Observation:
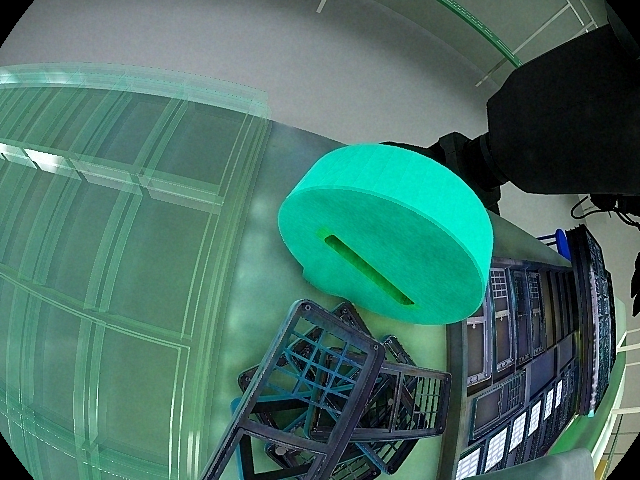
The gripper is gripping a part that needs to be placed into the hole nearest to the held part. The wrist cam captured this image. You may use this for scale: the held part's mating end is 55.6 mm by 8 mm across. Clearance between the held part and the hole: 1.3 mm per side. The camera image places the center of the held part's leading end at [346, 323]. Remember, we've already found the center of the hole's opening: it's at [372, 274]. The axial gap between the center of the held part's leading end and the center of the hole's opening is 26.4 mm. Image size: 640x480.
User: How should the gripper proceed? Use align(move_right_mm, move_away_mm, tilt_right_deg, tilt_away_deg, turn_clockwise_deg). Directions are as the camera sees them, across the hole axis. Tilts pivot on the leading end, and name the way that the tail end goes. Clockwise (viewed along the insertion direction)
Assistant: align(0.1, -5.2, -5, 1, -1)
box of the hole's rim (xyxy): [321, 233, 415, 305]
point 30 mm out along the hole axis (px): [344, 328]
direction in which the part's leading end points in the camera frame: [0.41, -0.77, 0.48]
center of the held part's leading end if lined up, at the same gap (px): [347, 321]
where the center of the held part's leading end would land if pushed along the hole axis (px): [369, 278]
